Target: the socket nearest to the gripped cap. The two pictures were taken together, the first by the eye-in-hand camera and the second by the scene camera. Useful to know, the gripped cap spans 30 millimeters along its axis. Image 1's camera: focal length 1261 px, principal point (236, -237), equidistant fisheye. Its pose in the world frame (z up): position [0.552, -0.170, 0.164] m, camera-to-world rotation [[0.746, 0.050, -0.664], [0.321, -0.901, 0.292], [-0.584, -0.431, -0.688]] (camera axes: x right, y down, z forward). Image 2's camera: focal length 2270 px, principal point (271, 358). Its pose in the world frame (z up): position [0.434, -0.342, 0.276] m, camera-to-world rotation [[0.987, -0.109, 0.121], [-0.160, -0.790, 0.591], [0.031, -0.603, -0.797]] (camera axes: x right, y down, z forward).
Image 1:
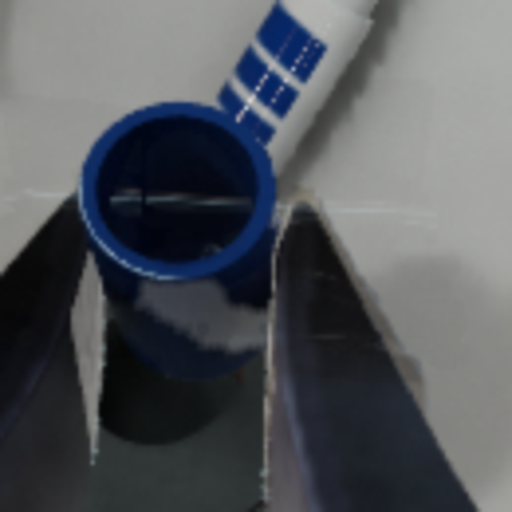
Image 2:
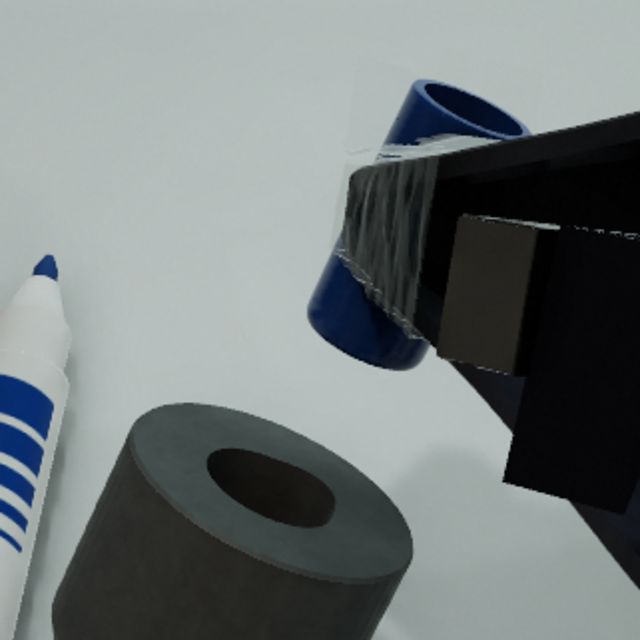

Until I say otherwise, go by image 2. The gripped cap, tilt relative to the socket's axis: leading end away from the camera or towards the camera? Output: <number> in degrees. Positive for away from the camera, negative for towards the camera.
0
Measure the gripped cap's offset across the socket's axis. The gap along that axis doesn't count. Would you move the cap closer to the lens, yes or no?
Yes
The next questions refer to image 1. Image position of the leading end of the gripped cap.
(204, 310)
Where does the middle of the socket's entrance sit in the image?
(161, 374)
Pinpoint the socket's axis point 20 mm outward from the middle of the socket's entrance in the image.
(146, 323)
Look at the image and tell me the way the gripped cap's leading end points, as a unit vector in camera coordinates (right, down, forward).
[0.02, 0.68, 0.74]
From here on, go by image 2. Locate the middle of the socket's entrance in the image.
(274, 486)
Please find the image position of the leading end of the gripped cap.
(365, 339)
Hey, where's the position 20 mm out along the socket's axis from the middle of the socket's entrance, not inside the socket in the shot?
(344, 344)
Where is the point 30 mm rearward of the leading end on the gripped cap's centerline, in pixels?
(475, 113)
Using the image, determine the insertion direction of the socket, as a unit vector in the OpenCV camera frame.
[-0.40, 0.84, 0.36]
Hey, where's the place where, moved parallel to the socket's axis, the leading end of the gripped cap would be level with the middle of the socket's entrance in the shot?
(297, 477)
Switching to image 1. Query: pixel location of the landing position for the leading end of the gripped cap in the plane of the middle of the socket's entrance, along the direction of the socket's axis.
(211, 362)
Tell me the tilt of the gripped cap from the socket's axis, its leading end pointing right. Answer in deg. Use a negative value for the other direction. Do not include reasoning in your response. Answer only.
0
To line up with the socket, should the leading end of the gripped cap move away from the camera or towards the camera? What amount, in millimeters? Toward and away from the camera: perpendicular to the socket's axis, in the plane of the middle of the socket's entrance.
Towards, 0.3 mm
